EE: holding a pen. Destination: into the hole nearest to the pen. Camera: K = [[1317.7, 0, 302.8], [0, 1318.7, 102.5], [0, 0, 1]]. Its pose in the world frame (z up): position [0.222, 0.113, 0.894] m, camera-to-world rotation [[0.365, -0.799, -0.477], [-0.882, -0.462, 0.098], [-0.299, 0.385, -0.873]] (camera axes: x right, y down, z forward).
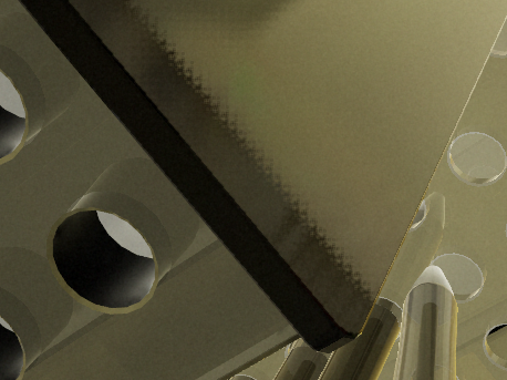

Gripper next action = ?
Tilt the pen's back end 8° left and 9° away from the camera, pivoting on its leading end. Move the pen 5 mm right. Then slide it straight in.
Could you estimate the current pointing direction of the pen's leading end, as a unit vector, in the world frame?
[-0.16, 0.12, -0.98]
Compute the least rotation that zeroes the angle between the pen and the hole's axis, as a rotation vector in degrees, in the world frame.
[-7, -9, 0]
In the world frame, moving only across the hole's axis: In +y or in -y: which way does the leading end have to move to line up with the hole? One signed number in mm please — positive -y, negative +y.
5
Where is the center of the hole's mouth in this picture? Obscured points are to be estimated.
[455, 278]
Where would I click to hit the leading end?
[433, 271]
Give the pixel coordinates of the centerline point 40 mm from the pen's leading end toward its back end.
[425, 368]
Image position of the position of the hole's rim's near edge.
[464, 257]
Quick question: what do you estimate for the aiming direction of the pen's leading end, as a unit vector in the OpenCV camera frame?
[0.13, -0.31, 0.94]
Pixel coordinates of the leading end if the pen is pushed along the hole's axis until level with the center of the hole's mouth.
[435, 266]
